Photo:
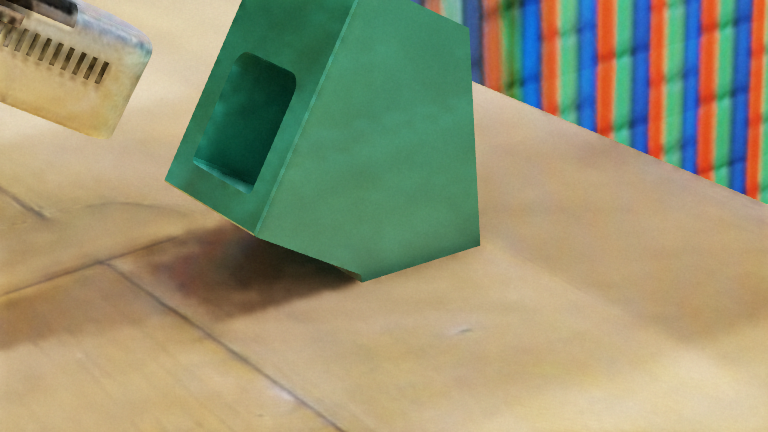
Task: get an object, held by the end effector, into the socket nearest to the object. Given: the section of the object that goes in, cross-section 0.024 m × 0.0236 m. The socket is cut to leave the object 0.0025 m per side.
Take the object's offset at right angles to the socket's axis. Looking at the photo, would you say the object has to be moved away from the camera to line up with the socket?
Yes
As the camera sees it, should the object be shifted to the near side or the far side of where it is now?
the far side
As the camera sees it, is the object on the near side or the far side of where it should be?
the near side
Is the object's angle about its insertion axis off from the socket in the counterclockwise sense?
No.
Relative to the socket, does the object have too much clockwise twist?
Yes.
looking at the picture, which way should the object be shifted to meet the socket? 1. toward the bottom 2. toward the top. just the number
2
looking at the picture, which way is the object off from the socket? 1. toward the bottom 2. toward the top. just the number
1
